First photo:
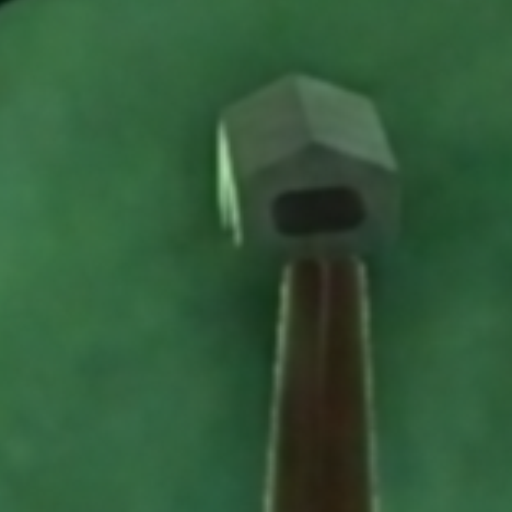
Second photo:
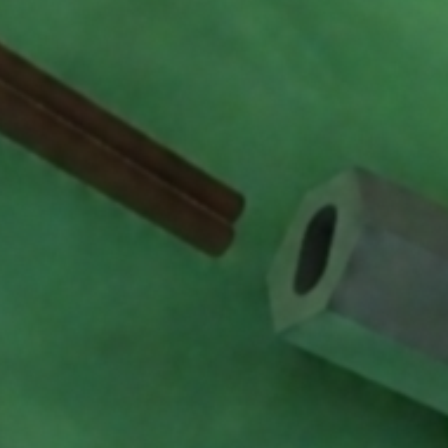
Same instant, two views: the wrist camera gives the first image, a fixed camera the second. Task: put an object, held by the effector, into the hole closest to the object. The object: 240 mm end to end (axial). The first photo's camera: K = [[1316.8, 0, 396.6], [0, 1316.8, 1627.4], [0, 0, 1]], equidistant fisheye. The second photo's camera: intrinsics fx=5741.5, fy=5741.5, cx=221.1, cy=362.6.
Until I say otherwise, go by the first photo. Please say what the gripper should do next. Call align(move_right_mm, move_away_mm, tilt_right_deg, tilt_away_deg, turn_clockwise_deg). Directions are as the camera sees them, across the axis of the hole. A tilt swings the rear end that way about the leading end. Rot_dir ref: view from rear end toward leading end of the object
align(0.8, -3.7, 6, 2, 0)
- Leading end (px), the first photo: (324, 269)
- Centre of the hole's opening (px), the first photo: (317, 211)
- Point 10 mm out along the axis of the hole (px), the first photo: (327, 250)
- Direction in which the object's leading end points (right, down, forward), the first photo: [-0.02, -1.00, 0.02]
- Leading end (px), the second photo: (231, 228)
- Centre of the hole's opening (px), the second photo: (315, 249)
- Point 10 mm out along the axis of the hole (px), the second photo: (232, 211)
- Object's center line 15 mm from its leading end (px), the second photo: (109, 155)
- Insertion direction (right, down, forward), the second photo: [0.83, 0.38, 0.41]
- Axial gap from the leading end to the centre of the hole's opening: 7.8 mm
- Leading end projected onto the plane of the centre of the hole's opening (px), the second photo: (295, 258)
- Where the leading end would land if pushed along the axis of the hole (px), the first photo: (316, 238)

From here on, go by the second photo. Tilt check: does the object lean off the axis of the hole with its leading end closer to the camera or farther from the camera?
Closer

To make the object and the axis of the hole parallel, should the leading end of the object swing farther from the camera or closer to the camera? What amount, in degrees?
3° farther
